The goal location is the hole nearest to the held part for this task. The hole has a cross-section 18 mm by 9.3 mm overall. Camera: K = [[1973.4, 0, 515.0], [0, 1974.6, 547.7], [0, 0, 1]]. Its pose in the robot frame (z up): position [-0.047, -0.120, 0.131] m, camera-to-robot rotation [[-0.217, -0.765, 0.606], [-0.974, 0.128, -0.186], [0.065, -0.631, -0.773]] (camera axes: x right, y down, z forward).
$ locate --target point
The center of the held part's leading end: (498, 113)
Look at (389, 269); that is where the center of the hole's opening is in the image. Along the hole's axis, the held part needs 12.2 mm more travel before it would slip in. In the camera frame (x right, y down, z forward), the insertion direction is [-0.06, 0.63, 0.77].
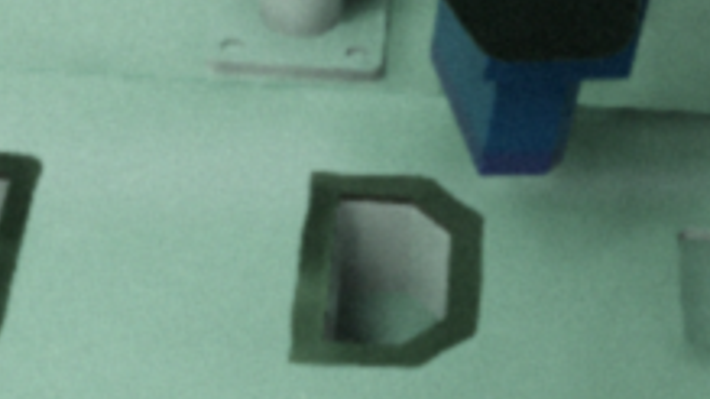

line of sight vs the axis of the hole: 47°
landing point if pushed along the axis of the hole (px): (490, 225)

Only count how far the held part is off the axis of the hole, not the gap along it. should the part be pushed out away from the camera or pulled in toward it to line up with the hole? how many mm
pulled in toward the camera, 6 mm

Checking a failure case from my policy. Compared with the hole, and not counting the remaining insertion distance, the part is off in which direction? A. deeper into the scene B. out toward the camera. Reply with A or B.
A

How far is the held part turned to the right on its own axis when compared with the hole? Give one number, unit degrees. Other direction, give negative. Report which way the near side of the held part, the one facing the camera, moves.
18

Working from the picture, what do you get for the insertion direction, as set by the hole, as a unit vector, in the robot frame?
[0.00, 0.00, -1.00]

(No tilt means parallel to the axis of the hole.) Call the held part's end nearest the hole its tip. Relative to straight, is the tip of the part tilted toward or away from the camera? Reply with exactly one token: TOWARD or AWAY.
TOWARD

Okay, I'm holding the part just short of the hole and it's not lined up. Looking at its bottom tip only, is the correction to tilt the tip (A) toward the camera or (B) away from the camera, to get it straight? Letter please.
B

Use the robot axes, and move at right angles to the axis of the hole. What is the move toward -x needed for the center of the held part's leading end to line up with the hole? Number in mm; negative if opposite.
4

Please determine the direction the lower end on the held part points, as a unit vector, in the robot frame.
[-0.05, 0.12, -0.99]

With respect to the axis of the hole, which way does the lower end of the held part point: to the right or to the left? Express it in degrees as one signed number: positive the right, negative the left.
-6

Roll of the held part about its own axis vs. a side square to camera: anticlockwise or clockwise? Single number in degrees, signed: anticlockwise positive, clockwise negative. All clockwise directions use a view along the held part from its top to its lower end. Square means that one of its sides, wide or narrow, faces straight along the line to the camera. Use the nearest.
22
